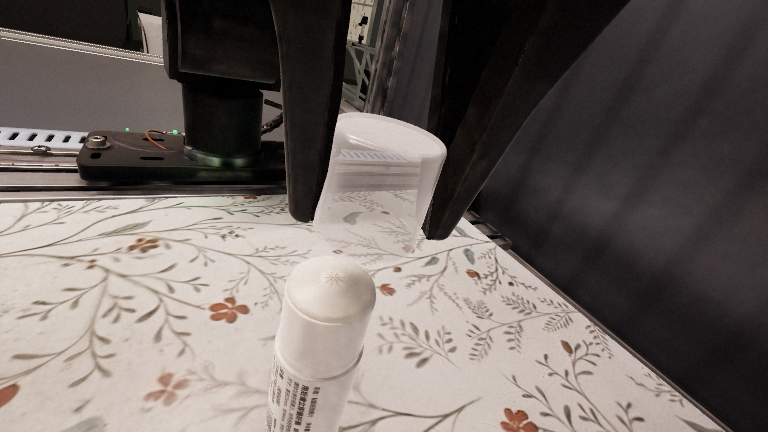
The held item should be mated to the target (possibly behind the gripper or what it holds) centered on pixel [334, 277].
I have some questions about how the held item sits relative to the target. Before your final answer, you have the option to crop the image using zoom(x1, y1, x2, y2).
zoom(190, 90, 510, 410)
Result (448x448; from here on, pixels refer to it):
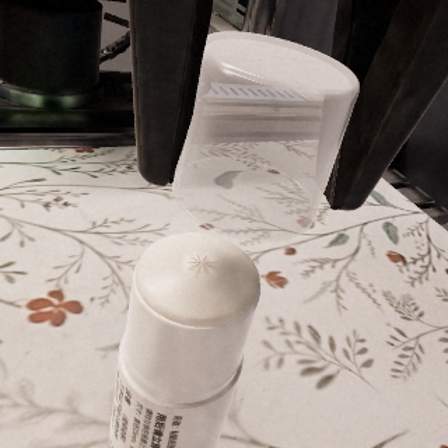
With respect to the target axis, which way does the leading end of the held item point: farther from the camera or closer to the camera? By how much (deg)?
1 degree farther
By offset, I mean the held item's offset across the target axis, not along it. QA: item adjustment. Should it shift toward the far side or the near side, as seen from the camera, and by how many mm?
Near side, 5.8 mm
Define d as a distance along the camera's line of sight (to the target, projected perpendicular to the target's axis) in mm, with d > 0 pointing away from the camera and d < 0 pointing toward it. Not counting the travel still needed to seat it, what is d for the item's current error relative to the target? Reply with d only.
5.8
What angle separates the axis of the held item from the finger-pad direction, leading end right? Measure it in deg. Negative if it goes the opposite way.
0
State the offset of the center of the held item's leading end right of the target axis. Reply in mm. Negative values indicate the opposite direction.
4.6
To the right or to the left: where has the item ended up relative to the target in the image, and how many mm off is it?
To the right, 4.6 mm
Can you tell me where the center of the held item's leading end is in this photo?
[245, 194]
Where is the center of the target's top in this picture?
[202, 262]
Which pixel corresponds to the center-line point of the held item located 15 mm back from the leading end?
[265, 119]
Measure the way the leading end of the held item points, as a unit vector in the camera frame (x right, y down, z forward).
[-0.25, 0.83, 0.50]
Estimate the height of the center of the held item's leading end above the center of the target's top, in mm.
12.6
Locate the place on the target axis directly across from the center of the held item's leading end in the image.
[215, 206]
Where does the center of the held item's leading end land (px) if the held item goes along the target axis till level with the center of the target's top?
[231, 248]
